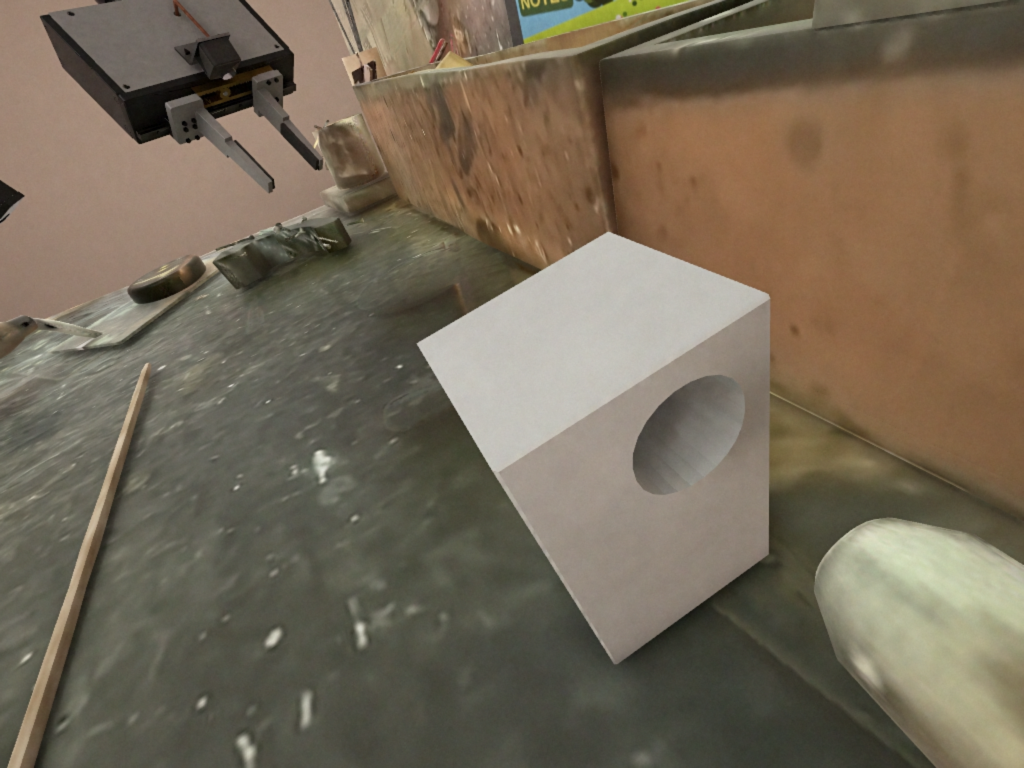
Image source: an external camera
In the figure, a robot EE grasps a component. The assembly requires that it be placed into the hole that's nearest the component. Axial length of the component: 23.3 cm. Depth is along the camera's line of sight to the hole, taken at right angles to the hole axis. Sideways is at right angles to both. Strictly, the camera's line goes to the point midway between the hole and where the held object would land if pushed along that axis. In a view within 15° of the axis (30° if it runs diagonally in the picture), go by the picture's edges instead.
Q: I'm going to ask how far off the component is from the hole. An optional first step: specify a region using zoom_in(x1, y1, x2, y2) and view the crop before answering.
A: zoom_in(530, 220, 980, 670)
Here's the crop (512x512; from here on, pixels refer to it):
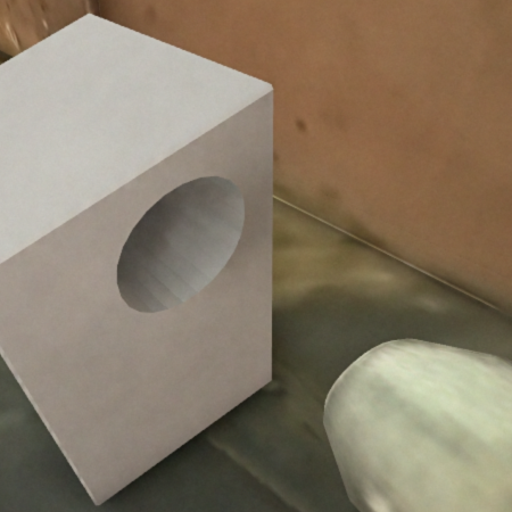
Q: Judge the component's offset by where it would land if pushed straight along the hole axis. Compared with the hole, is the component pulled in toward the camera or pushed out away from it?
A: Pulled in
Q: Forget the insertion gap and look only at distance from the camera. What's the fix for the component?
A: Move it away from the camera.
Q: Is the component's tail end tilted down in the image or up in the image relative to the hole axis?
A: Down
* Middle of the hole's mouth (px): (183, 249)
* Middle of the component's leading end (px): (360, 379)
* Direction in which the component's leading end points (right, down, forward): [-0.39, -0.50, 0.77]
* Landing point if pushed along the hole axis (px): (177, 235)
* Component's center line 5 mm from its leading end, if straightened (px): (413, 420)
